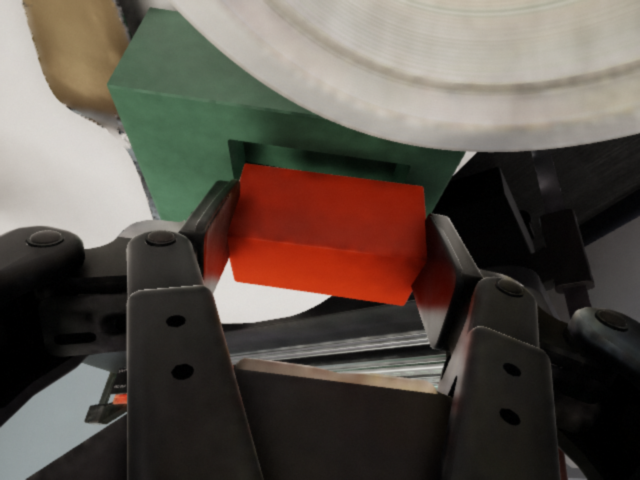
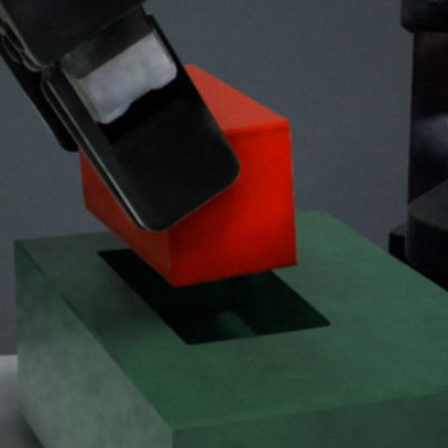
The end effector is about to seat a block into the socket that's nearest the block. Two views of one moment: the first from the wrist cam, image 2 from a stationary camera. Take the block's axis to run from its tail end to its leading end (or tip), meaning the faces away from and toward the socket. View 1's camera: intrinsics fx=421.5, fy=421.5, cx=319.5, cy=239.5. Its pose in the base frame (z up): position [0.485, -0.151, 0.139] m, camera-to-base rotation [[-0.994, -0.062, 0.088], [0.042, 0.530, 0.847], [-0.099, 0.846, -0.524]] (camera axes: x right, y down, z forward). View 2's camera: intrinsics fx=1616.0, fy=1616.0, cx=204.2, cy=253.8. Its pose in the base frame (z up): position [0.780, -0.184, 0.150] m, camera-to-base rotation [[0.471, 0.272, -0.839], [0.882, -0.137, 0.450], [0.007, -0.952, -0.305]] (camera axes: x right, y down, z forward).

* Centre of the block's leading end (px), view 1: [330, 202]
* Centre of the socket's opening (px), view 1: [315, 183]
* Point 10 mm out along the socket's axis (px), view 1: [312, 205]
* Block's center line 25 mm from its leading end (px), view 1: [322, 262]
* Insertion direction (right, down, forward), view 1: [0.10, -0.85, 0.52]
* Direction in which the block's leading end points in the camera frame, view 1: [0.10, -0.81, 0.58]
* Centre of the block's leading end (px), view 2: [191, 236]
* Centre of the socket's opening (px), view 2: [213, 286]
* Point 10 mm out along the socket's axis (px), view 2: [213, 240]
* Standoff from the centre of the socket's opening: 9 mm
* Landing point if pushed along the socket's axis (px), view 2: [190, 279]
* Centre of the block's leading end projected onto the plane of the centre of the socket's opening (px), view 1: [332, 180]

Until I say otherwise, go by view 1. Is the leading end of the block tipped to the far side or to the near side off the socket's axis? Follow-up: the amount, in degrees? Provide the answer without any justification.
Far side, 4 deg

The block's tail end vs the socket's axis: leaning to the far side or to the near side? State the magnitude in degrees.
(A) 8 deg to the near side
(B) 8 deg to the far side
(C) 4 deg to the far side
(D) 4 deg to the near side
D

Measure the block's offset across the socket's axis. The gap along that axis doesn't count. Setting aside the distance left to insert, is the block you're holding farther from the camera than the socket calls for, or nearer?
Nearer

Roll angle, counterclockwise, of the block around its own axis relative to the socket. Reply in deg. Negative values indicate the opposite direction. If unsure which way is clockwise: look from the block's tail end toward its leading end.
1

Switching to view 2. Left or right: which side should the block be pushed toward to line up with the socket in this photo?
right

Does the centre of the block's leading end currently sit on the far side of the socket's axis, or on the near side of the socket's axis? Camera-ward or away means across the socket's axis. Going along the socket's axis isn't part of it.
Far side
